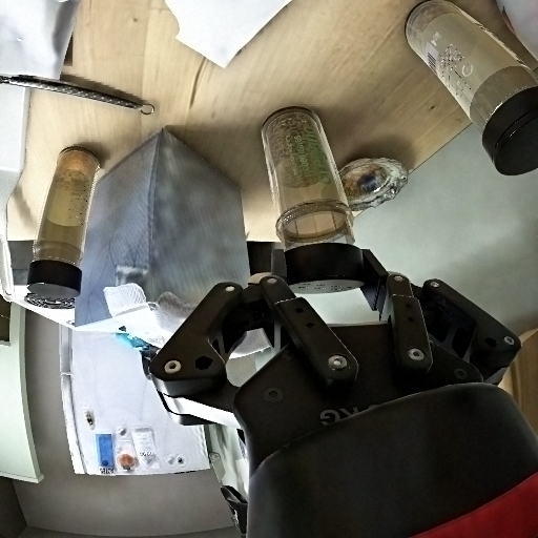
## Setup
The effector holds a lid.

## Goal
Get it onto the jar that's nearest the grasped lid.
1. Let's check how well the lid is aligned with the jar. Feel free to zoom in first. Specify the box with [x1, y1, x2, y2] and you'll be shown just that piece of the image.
[250, 170, 390, 310]
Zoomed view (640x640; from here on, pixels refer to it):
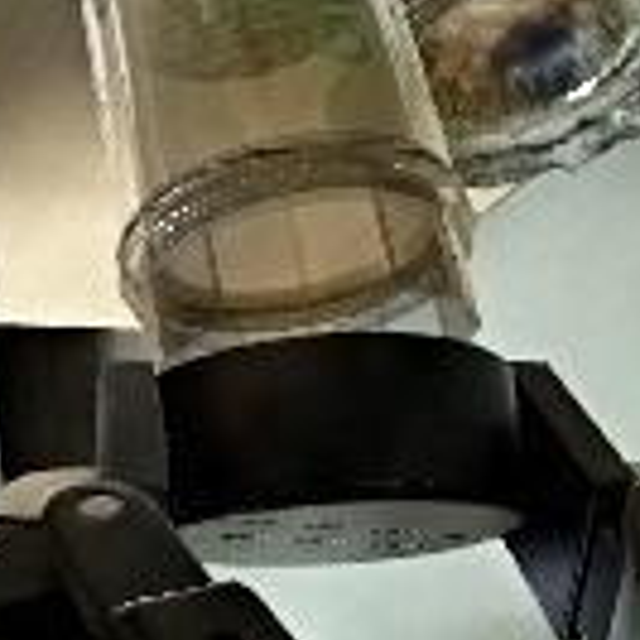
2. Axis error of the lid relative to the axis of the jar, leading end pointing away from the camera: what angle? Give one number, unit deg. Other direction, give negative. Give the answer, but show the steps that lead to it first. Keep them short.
If it were straight, the lid would be seen about 71° from end-on
It's seen about 74° from end-on
Its rear end leans 74 - 71 = 3° away from the camera, so its leading end points towards the camera
Answer: -3
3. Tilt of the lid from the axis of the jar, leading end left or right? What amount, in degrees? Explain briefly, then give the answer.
Leading end at x=326, y=391
10 mm back along its center line: x=331, y=465
If it were straight, that would be at x=340, y=463
The difference has a component of 8.9 px left
At about 7.63 px/mm, that's 8.9 / 7.63 = 1.2 mm
Its rear end leans asin(1.2 / 10) = 7° that way, so its leading end points right
Answer: 7° right
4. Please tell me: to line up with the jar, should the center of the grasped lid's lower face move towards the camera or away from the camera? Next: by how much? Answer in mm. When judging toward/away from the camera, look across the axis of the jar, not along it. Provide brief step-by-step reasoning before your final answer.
Leading end at x=326, y=391, jar at x=319, y=357
Gap along the axis ≈ 3.4 mm
Pushed straight on, it lands at x=321, y=368
Its miss has a component of 10.3 px away from the camera
Scale that way ≈ 2.6 px/mm
Offset = 10.3 / 2.6 = 4.0 mm
Answer: 4.0 mm towards
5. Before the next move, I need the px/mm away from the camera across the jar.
2.7
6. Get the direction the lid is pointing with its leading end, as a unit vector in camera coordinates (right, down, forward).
[-0.02, -0.97, 0.24]
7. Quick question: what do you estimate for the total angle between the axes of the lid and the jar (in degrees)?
7
